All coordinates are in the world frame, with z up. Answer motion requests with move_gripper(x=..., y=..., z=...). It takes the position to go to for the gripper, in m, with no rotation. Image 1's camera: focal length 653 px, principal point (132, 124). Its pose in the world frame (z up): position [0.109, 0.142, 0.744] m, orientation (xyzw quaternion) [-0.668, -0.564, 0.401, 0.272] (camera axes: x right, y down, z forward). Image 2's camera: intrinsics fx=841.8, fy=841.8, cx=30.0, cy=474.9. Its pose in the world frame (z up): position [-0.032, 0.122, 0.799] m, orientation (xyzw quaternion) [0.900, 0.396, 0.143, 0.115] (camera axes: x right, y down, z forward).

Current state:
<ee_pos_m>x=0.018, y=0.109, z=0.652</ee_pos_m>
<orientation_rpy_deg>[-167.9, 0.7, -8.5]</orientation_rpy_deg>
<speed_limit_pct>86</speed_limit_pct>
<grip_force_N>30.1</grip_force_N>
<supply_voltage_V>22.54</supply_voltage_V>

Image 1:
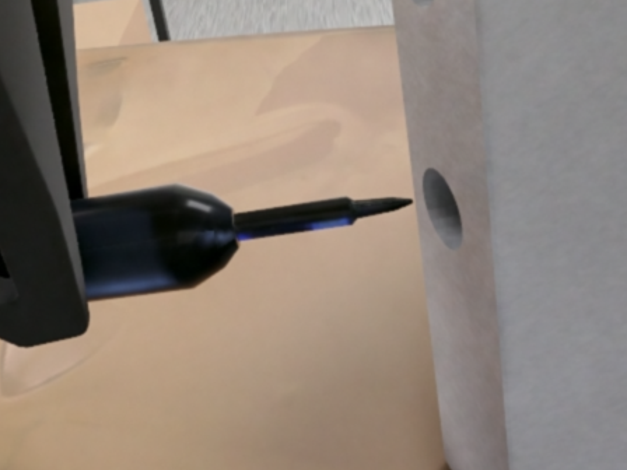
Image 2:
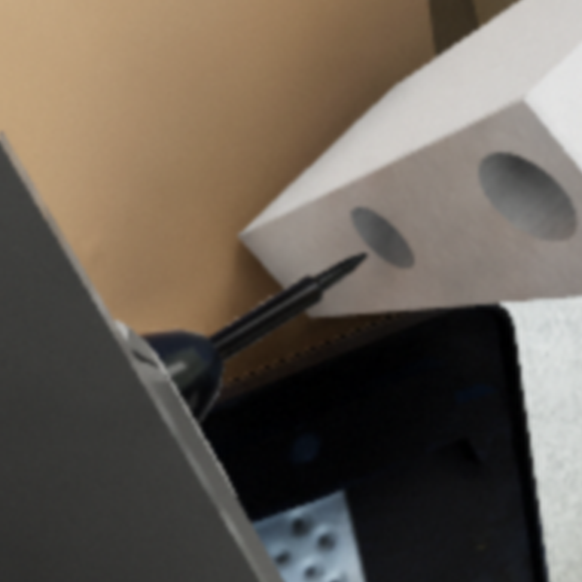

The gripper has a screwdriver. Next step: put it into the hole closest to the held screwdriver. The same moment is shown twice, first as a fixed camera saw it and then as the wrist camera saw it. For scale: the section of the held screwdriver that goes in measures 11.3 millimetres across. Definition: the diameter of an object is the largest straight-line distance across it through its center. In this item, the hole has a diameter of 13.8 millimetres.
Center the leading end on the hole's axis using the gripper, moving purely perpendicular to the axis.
move_gripper(x=0.019, y=0.109, z=0.650)
